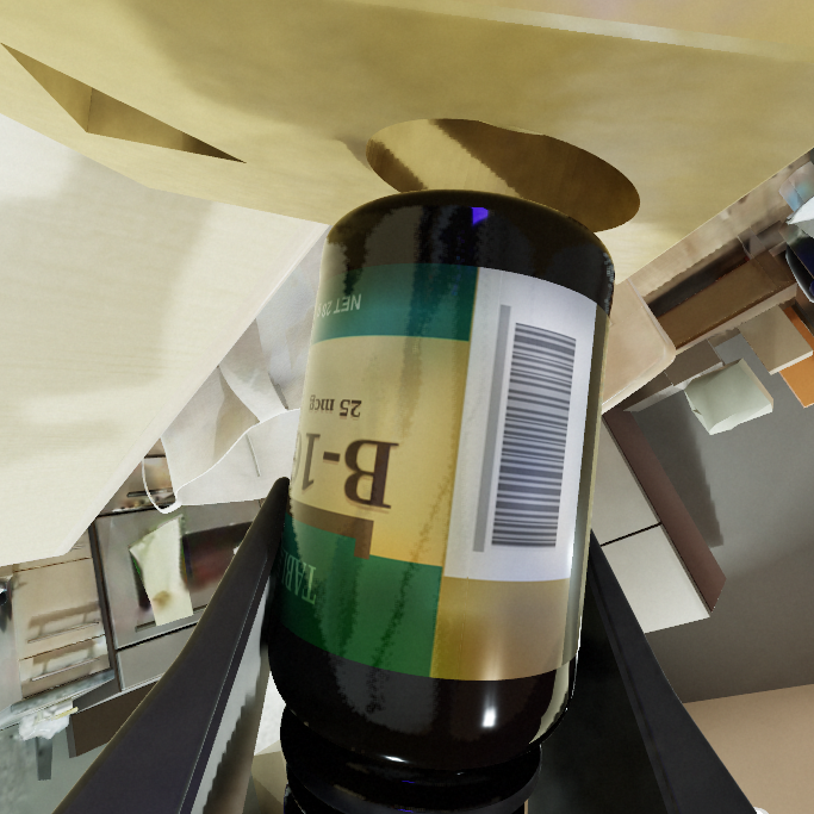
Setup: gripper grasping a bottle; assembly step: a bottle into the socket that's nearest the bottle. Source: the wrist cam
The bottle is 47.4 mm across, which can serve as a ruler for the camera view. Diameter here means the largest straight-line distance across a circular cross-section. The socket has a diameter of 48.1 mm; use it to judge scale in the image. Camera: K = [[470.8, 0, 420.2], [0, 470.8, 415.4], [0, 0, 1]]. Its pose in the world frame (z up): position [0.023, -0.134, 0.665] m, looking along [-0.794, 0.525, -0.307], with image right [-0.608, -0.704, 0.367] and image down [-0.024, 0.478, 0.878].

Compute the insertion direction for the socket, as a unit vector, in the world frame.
[0.00, -0.70, -0.72]
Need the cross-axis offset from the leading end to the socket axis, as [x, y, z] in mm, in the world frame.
[-6.7, 1.2, -1.2]
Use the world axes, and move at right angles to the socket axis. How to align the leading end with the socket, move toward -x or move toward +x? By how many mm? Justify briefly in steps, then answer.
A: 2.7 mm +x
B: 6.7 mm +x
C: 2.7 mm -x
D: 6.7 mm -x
Move to the right ≈ 2.4 mm, along [-0.57, -0.59, 0.57]
Move away from the viewer ≈ 6.5 mm, along [-0.82, 0.41, -0.40]
x: 2.4 × -0.57 + 6.5 × -0.82 = -6.7 mm
=> D
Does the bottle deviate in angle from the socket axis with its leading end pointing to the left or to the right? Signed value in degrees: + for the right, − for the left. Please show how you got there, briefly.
Leading end at (466, 258)
50 mm back along its center line: (431, 556)
If it were straight, that would be at (401, 531)
The difference has a component of 33.8 px to the right
At about 5.76 px/mm, that's 33.8 / 5.76 = 5.9 mm
Its tail end leans asin(5.9 / 50) = 7° that way, so its leading end points to the left
=> -7
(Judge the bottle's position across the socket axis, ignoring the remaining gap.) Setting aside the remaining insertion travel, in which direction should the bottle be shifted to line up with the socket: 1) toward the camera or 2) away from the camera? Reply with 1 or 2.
2
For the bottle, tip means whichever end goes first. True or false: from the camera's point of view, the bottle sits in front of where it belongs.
True
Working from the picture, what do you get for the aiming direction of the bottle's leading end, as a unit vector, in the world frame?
[-0.11, -0.52, -0.85]
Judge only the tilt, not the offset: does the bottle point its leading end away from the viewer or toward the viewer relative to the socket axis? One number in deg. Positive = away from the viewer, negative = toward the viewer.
+13
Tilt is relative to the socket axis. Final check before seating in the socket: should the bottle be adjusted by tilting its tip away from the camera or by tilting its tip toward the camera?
It should be adjusted by tilting its tip 13° toward the camera.
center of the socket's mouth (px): (497, 190)
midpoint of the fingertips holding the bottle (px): (436, 515)
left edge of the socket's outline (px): (367, 160)
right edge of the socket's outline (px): (629, 220)
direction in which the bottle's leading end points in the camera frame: [0.12, -0.99, 0.08]
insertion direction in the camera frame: [0.23, -0.96, -0.15]
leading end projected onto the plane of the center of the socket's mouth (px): (487, 173)
